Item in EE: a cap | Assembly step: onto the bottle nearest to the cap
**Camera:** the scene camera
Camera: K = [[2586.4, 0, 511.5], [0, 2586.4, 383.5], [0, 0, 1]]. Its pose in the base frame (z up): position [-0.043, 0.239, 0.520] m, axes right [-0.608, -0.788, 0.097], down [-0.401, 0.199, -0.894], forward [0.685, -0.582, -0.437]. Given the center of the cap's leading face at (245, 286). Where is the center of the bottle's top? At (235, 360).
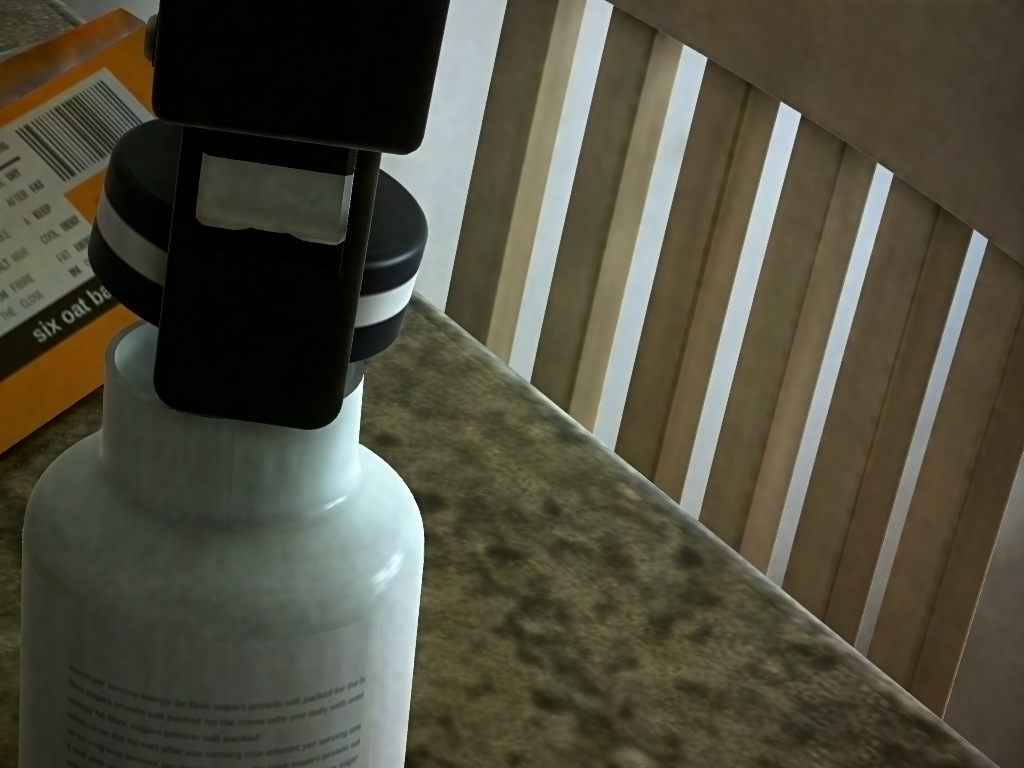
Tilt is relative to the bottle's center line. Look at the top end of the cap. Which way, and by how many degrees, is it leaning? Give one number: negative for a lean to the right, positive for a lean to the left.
-11°
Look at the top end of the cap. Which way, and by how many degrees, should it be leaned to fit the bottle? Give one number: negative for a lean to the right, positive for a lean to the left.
+11°
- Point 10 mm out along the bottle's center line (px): (239, 286)
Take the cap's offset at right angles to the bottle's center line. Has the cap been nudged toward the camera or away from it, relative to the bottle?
Away from it
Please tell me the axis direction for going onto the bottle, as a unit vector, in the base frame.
[0.00, 0.00, -1.00]
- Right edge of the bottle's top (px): (364, 368)
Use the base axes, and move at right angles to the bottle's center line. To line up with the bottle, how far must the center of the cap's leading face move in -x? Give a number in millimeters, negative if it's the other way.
6
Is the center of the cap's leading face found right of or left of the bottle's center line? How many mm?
Right, 1 mm
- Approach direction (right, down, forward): [-0.10, 0.89, 0.44]
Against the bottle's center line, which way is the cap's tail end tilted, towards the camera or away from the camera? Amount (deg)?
Towards, 1 degree
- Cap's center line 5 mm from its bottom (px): (255, 251)
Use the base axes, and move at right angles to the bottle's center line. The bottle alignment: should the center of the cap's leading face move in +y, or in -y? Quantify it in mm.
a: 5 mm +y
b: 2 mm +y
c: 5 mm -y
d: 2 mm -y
a
